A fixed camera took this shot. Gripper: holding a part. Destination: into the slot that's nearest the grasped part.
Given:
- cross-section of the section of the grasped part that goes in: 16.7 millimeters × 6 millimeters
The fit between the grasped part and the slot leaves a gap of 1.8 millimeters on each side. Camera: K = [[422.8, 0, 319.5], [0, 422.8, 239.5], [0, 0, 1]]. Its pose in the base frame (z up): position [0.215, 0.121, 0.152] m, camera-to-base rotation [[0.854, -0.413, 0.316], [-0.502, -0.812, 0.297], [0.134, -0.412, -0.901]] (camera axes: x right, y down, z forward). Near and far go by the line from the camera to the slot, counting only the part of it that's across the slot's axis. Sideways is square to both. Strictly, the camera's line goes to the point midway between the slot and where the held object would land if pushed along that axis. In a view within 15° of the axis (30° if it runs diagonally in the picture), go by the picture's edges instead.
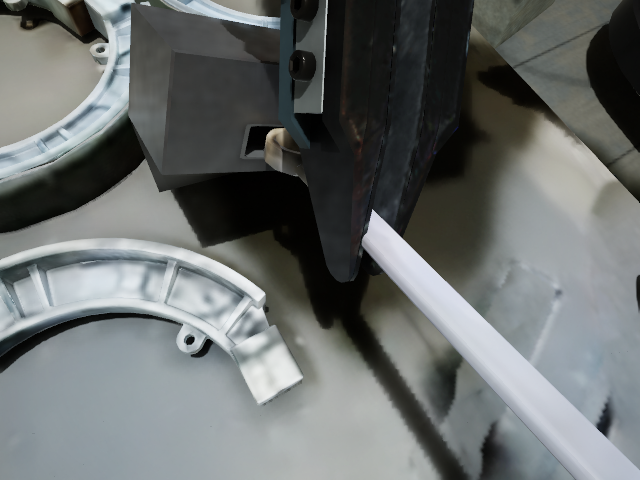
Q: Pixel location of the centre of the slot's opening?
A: (279, 142)

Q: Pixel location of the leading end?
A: (281, 136)

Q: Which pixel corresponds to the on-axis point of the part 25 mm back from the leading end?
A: (328, 185)

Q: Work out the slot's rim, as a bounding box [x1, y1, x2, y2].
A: [243, 125, 313, 157]

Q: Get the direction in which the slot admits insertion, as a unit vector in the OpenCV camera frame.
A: [-0.52, -0.62, 0.59]

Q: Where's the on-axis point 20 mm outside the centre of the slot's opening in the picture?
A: (316, 180)

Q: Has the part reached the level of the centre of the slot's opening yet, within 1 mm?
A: yes

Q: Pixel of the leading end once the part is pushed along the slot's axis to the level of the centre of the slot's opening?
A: (281, 136)

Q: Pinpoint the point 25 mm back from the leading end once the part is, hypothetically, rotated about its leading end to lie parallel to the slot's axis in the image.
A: (329, 185)

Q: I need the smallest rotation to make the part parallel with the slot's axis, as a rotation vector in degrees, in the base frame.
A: [1, 0, 1]

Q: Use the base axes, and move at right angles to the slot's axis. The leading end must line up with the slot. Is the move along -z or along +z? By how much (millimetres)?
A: 1.7 mm -z

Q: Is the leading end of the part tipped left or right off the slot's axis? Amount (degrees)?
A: 0 deg

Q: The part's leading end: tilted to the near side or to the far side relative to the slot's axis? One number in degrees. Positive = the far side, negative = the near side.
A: +1

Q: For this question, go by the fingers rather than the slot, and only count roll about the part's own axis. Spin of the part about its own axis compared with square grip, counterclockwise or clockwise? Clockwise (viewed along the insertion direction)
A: counterclockwise

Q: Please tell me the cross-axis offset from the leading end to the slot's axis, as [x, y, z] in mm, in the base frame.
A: [-0.7, -0.6, -1.7]

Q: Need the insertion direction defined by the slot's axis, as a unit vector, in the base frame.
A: [0.00, 0.94, -0.34]

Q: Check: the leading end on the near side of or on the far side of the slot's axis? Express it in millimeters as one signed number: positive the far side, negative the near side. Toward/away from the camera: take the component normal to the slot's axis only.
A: -1.2

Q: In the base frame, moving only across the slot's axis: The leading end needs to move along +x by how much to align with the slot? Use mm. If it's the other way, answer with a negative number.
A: -0.7
